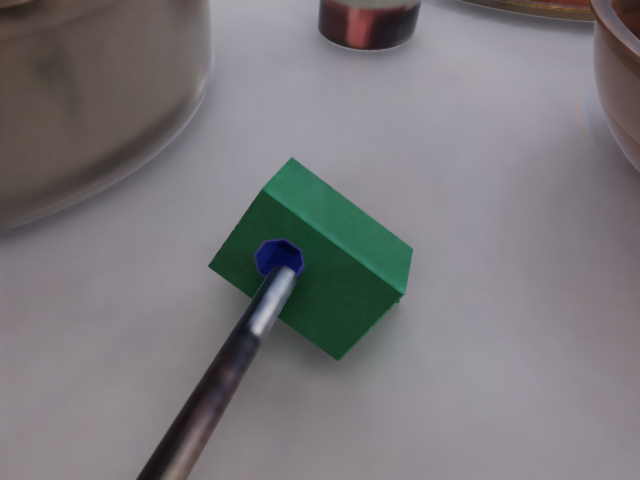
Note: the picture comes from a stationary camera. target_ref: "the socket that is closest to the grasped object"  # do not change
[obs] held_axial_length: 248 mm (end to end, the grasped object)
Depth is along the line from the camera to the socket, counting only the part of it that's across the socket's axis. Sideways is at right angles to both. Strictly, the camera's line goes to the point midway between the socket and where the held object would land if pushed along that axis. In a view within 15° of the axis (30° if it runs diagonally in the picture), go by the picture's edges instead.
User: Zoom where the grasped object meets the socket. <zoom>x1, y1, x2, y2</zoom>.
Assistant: <zoom>240, 210, 360, 330</zoom>
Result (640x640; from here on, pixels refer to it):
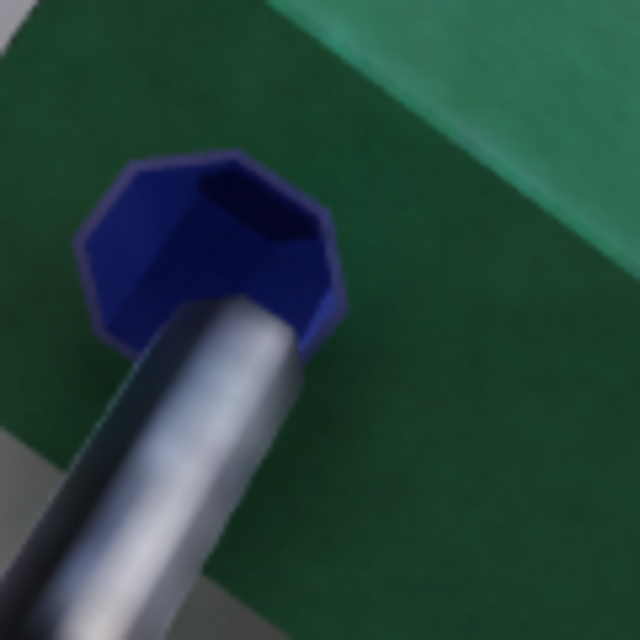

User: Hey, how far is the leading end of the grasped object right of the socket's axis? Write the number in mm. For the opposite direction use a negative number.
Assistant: 3.0

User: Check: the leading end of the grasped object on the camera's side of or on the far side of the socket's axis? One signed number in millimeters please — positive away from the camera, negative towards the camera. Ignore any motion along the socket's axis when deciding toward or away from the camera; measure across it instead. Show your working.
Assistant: Leading end at (229, 358), socket at (209, 274)
Gap along the axis ≈ 1.2 mm
Pushed straight in, it lands at (236, 347)
Its miss has a component of 48.0 px away from the camera
Scale that way ≈ 16.93 px/mm
Offset = 48.0 / 16.93 = 2.8 mm
Answer: 2.8

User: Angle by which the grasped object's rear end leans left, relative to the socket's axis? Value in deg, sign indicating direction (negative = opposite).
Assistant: 0

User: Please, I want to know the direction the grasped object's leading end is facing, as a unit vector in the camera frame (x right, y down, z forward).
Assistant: [0.24, -0.43, 0.87]

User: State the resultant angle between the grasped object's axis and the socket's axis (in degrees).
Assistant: 1°
